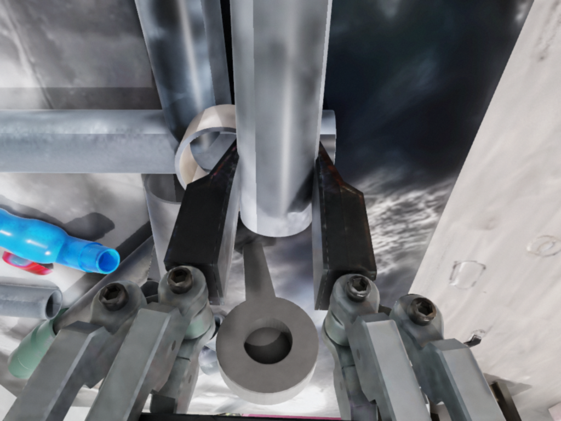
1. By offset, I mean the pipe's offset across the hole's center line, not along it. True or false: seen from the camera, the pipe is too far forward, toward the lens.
True
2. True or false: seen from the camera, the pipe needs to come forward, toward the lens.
False
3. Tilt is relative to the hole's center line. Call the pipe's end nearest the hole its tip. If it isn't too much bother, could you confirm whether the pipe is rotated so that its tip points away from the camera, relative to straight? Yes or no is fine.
No
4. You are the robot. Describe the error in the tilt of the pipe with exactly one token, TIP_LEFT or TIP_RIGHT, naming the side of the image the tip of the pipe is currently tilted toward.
TIP_RIGHT
